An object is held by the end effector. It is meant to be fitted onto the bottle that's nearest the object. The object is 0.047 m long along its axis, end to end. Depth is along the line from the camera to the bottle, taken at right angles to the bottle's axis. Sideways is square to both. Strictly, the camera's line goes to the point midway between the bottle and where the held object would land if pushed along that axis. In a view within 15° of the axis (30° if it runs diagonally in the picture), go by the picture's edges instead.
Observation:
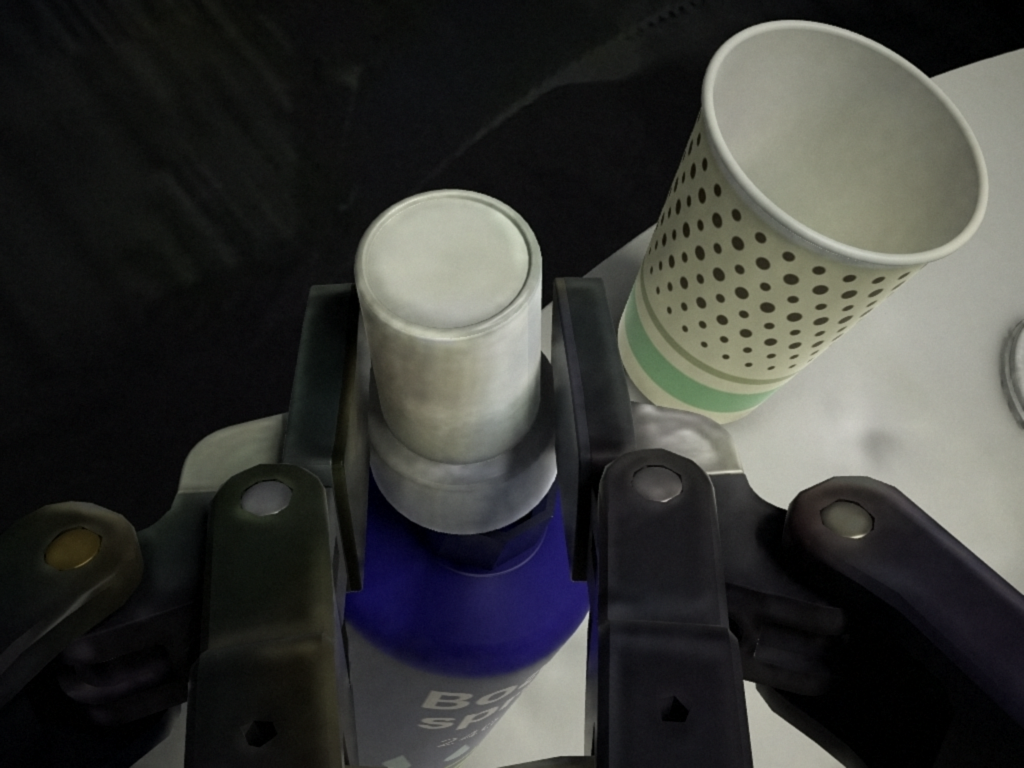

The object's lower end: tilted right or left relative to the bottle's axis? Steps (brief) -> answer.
Lower end at (465, 446)
30 mm back along its center line: (456, 338)
If it were straight, that would be at (511, 336)
The difference has a component of 48.9 px left
At about 7.85 px/mm, that's 48.9 / 7.85 = 6.2 mm
Its tail end leans asin(6.2 / 30) = 12° that way, so its lower end points right
Final answer: Right
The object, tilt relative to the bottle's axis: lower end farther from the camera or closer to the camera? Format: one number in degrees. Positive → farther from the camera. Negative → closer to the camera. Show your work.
Lower end at (465, 446)
30 mm back along its center line: (456, 338)
If it were straight, that would be at (511, 336)
The difference has a component of 20.7 px closer to the camera
At about 6.34 px/mm, that's 20.7 / 6.34 = 3.3 mm
Its tail end leans asin(3.3 / 30) = 6° that way, so its lower end points farther from the camera
Final answer: 6
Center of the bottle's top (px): (491, 472)
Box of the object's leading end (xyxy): [370, 366, 561, 535]
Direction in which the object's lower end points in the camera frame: [0.00, 0.51, 0.86]
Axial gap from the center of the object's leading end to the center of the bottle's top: 6.0 mm
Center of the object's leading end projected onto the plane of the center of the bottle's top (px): (457, 465)
